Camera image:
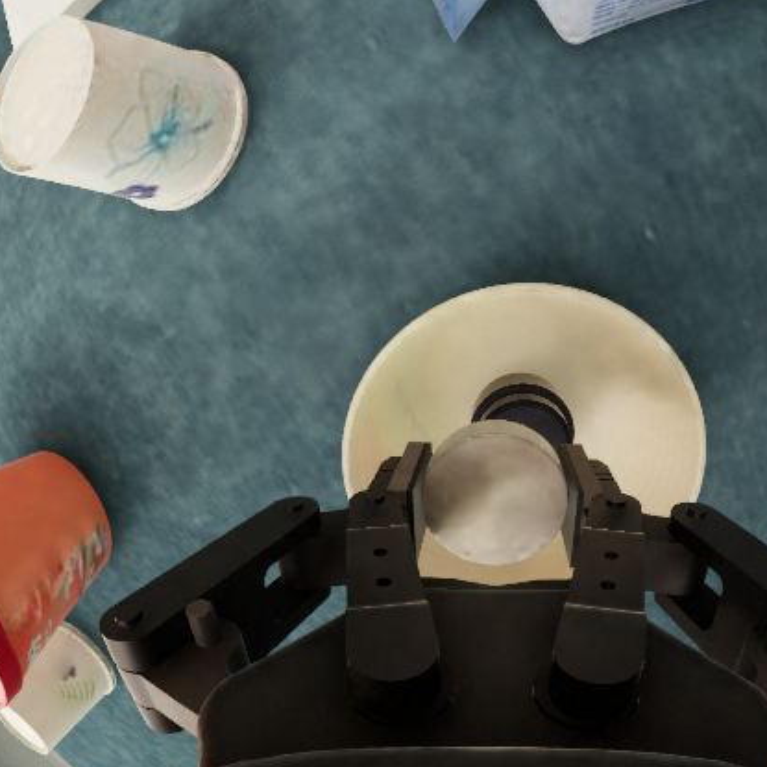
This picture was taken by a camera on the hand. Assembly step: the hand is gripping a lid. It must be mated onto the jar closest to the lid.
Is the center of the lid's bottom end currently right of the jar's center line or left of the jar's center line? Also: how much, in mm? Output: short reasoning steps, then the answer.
Leading end at (494, 484), jar at (524, 447)
Gap along the axis ≈ 34.2 mm
Pushed straight on, it lands at (494, 441)
Its miss has a component of 29.3 px left
Scale that way ≈ 2.84 px/mm
Offset = 29.3 / 2.84 = 10.3 mm
Answer: left, 10.3 mm
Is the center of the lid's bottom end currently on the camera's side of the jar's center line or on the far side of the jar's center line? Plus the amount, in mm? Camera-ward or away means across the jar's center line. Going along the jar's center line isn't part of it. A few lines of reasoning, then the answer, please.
Leading end at (494, 484), jar at (524, 447)
Gap along the axis ≈ 34.2 mm
Pushed straight on, it lands at (494, 441)
Its miss has a component of 9.2 px towards the camera
Scale that way ≈ 2.63 px/mm
Offset = 9.2 / 2.63 = 3.5 mm
Answer: camera's side, 3.5 mm
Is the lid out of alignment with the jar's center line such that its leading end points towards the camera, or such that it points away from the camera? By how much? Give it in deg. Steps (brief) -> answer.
Leading end at (494, 484)
10 mm back along its center line: (494, 500)
If it were straight, that would be at (494, 500)
The difference has a component of 0.5 px towards the camera
At about 3.23 px/mm, that's 0.5 / 3.23 = 0.2 mm
Its rear end leans asin(0.2 / 10) = 1° that way, so its leading end points away from the camera
Answer: away, 1 degree
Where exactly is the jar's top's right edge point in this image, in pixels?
(572, 443)
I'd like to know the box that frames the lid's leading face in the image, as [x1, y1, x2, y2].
[426, 419, 563, 543]
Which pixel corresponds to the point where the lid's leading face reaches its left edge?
(426, 489)
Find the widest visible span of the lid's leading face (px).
138 px
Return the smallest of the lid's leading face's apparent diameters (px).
123 px
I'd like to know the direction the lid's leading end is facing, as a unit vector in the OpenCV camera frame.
[0.06, -0.27, 0.96]
